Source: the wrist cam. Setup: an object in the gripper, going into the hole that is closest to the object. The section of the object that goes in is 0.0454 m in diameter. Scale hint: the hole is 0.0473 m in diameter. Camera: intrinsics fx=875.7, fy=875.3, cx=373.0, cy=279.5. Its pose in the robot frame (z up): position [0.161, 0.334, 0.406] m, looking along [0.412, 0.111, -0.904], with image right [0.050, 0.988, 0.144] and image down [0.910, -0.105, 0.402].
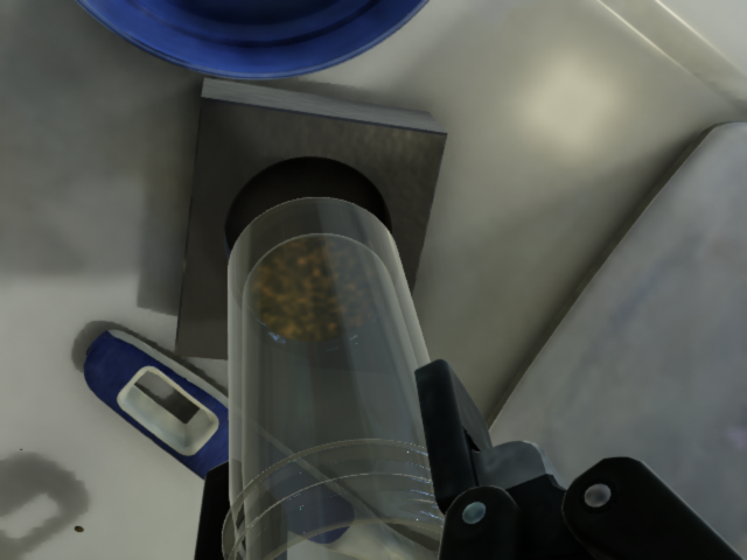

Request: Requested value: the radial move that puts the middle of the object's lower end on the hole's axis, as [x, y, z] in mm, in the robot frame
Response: [-2.5, 0.1, 0.0]
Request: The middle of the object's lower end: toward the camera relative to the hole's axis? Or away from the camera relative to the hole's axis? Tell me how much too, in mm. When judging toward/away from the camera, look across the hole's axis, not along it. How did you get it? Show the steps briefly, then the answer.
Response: Leading end at (313, 267), hole at (309, 238)
Gap along the axis ≈ 15.2 mm
Pushed straight in, it lands at (309, 246)
Its miss has a component of 8.2 px away from the camera
Scale that way ≈ 3.3 px/mm
Offset = 8.2 / 3.3 = 2.5 mm
So: away, 2.5 mm
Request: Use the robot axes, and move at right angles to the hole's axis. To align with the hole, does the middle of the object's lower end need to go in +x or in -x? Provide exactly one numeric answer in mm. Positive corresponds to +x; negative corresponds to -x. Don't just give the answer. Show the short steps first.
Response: Move right ≈ 0.4 mm, along [-0.11, 0.99, 0.00]
Move away from the camera ≈ -2.5 mm, along [0.99, 0.11, 0.00]
x: 0.4 × -0.11 + -2.5 × 0.99 = -2.5 mm
So: -2.5
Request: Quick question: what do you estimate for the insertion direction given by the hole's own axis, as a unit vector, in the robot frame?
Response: [0.00, 0.00, -1.00]
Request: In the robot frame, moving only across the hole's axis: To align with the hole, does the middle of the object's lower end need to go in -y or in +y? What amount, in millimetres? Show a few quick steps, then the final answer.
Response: Move right ≈ 0.4 mm, along [-0.11, 0.99, 0.00]
Move away from the camera ≈ -2.5 mm, along [0.99, 0.11, 0.00]
y: 0.4 × 0.99 + -2.5 × 0.11 = 0.1 mm
So: +y, 0.1 mm
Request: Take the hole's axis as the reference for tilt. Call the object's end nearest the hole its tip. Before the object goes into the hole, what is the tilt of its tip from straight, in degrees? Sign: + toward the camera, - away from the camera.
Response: +11°
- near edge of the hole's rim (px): (292, 158)
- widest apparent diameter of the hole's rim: 169 px
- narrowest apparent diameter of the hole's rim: 156 px
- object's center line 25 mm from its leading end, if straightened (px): (322, 308)
